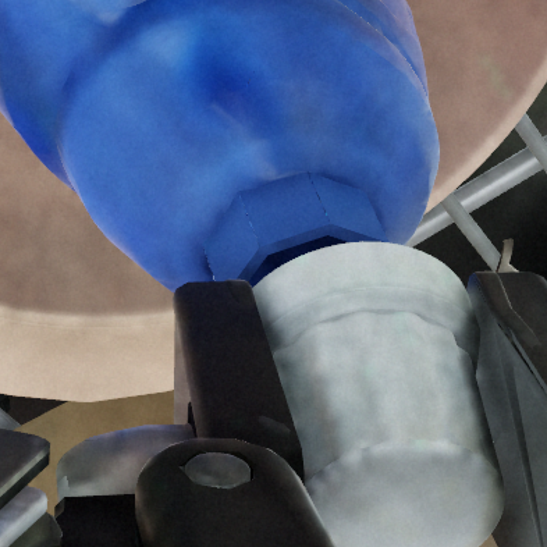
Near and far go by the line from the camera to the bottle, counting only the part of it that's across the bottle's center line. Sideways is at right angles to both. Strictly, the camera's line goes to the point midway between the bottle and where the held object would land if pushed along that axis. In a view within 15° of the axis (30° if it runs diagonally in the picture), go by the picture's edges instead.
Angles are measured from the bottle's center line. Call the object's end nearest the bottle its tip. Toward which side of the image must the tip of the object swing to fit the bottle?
Left

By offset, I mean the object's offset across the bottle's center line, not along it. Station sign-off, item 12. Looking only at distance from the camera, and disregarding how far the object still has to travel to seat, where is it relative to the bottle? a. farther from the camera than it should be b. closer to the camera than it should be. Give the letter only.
b

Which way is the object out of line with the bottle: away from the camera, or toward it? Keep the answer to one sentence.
It is out of line toward the camera.

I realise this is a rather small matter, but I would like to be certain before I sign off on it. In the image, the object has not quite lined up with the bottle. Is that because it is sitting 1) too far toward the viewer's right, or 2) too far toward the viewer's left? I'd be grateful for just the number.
1

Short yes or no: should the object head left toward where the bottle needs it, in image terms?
Yes
